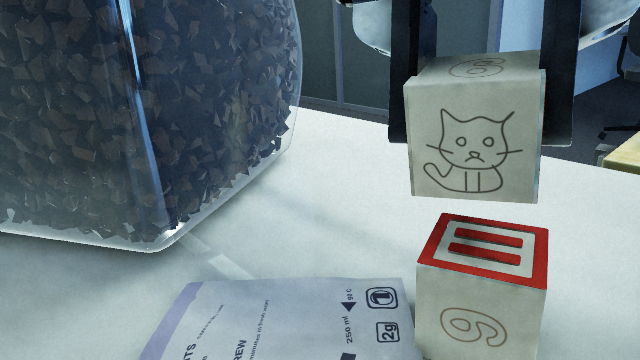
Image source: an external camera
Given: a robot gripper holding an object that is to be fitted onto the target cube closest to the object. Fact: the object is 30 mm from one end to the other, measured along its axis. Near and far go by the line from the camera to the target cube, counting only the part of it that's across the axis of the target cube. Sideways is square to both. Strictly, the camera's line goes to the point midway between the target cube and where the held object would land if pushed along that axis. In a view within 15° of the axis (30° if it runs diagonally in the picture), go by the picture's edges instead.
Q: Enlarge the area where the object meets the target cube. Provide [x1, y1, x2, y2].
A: [310, 20, 640, 350]
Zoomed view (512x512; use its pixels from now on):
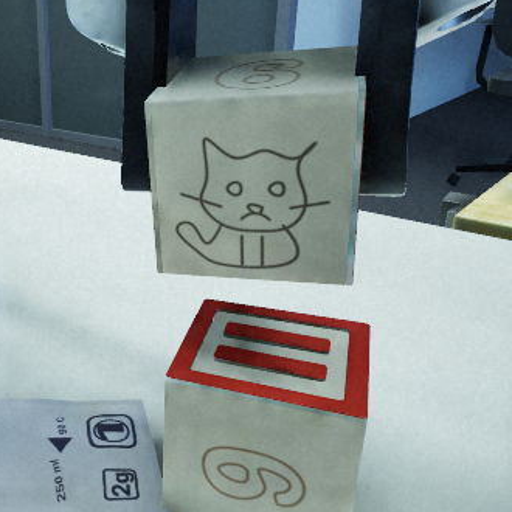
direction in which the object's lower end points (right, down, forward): [0.16, 0.89, 0.43]
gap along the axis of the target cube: 14.0 mm
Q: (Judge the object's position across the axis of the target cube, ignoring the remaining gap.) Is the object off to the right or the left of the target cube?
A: It's off to the left.
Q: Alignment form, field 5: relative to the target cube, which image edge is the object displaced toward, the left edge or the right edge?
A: Left edge
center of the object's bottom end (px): [259, 239]
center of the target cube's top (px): [272, 346]
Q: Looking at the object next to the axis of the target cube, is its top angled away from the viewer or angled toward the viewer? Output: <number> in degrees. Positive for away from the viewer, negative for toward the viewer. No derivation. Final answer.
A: -6
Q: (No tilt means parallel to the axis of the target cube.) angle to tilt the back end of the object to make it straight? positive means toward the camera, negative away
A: -6°
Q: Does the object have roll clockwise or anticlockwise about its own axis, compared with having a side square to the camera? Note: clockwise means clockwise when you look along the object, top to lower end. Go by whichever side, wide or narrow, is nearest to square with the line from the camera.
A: clockwise
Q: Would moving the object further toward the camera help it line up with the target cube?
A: Yes
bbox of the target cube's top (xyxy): [162, 296, 371, 417]
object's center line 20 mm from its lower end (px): [259, 132]
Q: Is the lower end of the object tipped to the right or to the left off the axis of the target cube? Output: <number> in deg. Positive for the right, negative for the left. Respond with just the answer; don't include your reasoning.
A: +4
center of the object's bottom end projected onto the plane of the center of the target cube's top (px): [253, 309]
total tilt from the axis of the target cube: 7°
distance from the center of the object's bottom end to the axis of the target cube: 13.6 mm
